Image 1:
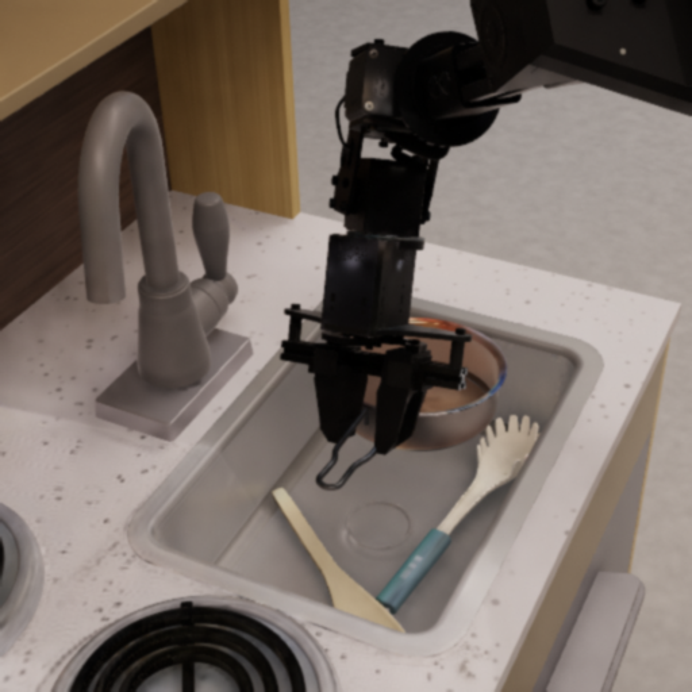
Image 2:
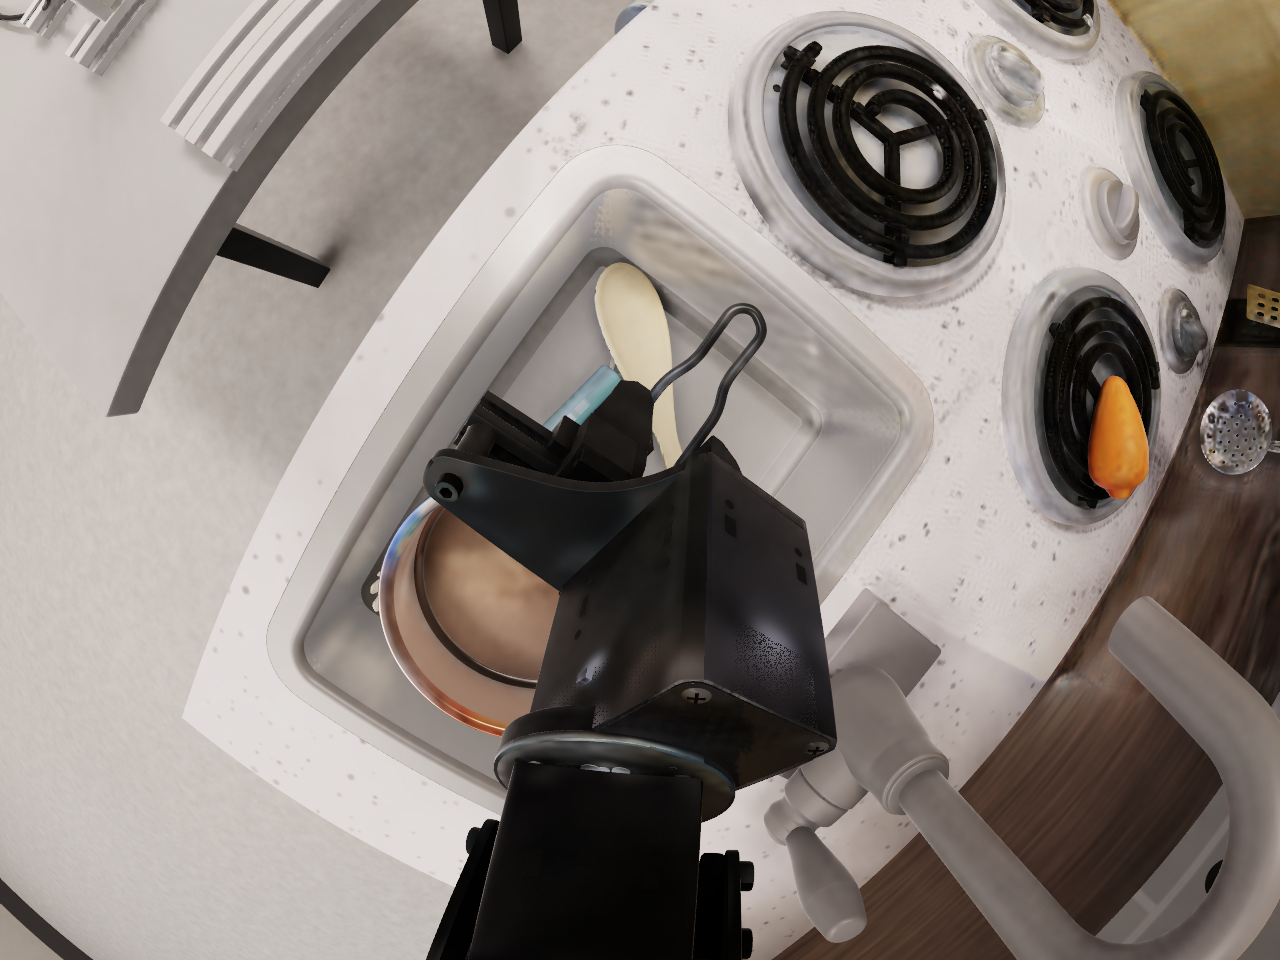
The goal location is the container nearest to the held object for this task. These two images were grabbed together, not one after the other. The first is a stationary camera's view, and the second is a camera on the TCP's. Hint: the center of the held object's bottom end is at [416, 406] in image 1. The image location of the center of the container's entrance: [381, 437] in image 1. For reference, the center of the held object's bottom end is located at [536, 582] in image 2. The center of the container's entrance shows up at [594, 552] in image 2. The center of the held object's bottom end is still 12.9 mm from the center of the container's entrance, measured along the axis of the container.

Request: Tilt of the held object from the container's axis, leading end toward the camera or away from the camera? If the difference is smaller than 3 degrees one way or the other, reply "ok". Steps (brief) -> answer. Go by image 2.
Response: If it were straight, the held object would be seen about 21° from end-on
It's seen about 26° from end-on
Its back end leans 26 - 21 = 5° away from the camera, so its leading end points toward the camera
=> toward
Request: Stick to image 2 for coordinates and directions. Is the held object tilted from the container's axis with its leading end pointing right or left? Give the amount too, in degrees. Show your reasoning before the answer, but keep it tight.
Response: Leading end at [536, 582]
20 mm back along its center line: [532, 608]
If it were straight, that would be at [533, 603]
The difference has a component of 1.4 px left
At about 3.09 px/mm, that's 1.4 / 3.09 = 0.5 mm
Its back end leans asin(0.5 / 20) = 1° that way, so its leading end points right
=> right, 1 degree
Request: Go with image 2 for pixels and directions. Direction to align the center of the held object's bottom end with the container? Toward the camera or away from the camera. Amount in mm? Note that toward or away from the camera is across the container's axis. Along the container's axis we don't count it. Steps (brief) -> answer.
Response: Image 2: leading end at [536, 582], container at [594, 552]
Image 1: leading end at [416, 406], container at [381, 437]
Let g be the gap along the axis, d the offset away from image 2's camera, and s the offset to the right in image 2
s ≈ -21.0 mm
In image 2 it looks 7.9 mm out along the axis: 0.3 g + 0.94 d + 0.16 s = 7.9
In image 1 it looks 16.8 mm out along the axis: 0.75 g + 0.65 d - 0.1 s = 16.8
Solving: g = 12.7 mm, d = 7.9 mm
=> toward, 7.9 mm
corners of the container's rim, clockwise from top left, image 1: [347, 291], [587, 353], [428, 643], [138, 536]
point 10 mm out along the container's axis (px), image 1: [381, 423]
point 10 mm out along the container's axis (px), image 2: [595, 560]
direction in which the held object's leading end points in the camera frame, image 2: [-0.09, -0.26, 0.96]
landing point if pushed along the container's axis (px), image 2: [538, 570]
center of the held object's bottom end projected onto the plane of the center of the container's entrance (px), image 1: [415, 424]
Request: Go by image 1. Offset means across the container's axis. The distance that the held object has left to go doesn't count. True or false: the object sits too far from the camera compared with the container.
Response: True
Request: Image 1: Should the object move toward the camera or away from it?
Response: toward
